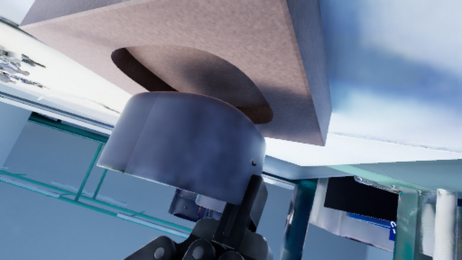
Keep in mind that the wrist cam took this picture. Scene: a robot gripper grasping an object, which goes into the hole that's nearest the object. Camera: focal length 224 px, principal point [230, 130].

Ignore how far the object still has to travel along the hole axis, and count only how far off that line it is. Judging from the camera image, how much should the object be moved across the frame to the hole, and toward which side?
8.7 mm toward the left
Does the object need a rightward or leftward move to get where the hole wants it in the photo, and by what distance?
Leftward, 8.7 mm
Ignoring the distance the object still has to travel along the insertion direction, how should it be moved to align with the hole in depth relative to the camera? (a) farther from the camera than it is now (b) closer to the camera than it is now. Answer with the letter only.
b
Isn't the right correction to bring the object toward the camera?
Yes
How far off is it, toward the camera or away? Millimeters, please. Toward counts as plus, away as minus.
-13.0 mm
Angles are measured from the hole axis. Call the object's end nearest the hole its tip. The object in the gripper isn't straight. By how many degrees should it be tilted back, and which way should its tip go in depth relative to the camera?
4°, tip toward the camera
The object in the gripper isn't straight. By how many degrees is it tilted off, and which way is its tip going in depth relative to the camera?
4°, tip away from the camera
